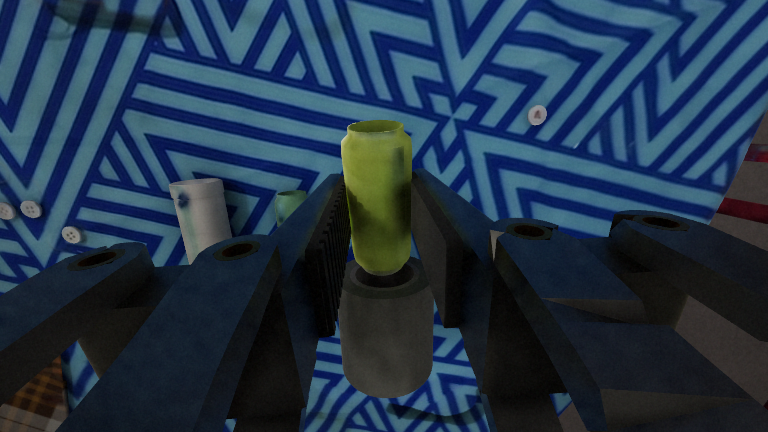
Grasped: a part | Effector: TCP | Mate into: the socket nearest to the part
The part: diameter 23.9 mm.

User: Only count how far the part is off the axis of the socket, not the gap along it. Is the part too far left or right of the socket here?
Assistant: left
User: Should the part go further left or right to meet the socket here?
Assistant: right
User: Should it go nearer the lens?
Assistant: Yes
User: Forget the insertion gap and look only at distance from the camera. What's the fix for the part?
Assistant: Move it toward the camera.
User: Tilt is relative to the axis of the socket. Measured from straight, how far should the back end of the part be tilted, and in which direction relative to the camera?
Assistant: 15°, away from the camera
